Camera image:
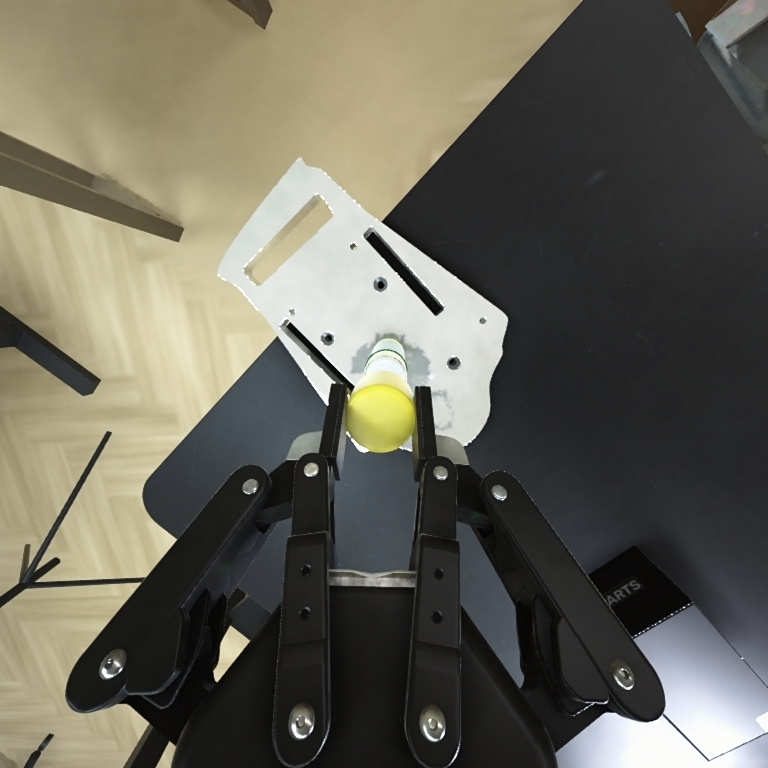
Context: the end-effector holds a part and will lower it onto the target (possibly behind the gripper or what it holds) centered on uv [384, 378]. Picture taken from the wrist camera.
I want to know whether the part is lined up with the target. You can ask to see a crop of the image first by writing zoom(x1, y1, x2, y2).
zoom(330, 330, 440, 440)
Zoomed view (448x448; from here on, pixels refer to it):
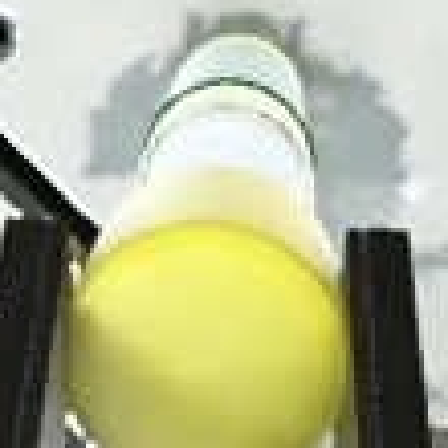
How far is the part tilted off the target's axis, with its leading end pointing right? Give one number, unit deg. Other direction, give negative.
0
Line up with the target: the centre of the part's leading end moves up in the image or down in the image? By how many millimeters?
Up, 5 mm
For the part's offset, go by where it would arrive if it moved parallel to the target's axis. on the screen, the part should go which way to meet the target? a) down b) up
b
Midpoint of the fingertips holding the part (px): (206, 262)
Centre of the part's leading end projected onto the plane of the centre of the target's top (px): (221, 228)
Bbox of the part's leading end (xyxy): [90, 165, 336, 401]
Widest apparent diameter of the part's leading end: 248 px
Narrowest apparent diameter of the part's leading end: 236 px
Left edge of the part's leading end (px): (90, 285)
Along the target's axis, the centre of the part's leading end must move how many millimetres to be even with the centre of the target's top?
Hard to tell when looking along the axis: roughly 16 to 35 mm. A look from the side would help.
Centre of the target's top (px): (223, 196)
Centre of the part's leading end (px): (213, 286)
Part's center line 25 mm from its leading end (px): (204, 354)
